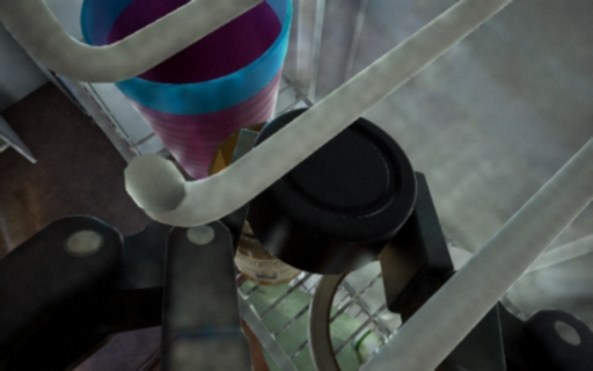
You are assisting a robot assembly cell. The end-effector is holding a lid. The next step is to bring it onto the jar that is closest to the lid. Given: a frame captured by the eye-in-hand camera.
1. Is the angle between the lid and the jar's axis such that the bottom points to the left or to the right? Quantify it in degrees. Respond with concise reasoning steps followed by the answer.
Bottom at (318, 205)
10 mm back along its center line: (328, 185)
If it were straight, that would be at (322, 192)
The difference has a component of 6.1 px to the right
At about 3.69 px/mm, that's 6.1 / 3.69 = 1.7 mm
Its top leans asin(1.7 / 10) = 10° that way, so its bottom points to the left
=> Left, 10°
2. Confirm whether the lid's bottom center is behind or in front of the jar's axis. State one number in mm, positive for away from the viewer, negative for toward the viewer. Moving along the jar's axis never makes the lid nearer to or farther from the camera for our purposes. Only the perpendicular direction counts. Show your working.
Bottom at (318, 205), jar at (264, 170)
Gap along the axis ≈ 10.2 mm
Pushed straight on, it lands at (315, 217)
Its miss has a component of 44.4 px toward the viewer
Scale that way ≈ 2.83 px/mm
Offset = 44.4 / 2.83 = 15.7 mm
=> -15.7
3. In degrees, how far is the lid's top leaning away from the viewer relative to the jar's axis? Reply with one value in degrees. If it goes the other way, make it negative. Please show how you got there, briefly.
Bottom at (318, 205)
10 mm back along its center line: (328, 185)
If it were straight, that would be at (322, 192)
The difference has a component of 7.9 px away from the viewer
At about 3.38 px/mm, that's 7.9 / 3.38 = 2.3 mm
Its top leans asin(2.3 / 10) = 13° that way, so its bottom points toward the viewer
=> 13
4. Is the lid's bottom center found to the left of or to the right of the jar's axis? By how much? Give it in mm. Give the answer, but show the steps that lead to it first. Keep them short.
Bottom at (318, 205), jar at (264, 170)
Gap along the axis ≈ 10.2 mm
Pushed straight on, it lands at (315, 217)
Its miss has a component of 53.7 px to the right
Scale that way ≈ 3.07 px/mm
Offset = 53.7 / 3.07 = 17.5 mm
=> Right, 17.5 mm
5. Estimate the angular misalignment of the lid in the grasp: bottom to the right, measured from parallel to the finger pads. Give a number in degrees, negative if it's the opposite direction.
2
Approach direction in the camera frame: [-0.04, 0.41, 0.91]
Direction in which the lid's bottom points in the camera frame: [-0.21, 0.59, 0.78]
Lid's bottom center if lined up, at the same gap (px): (263, 155)
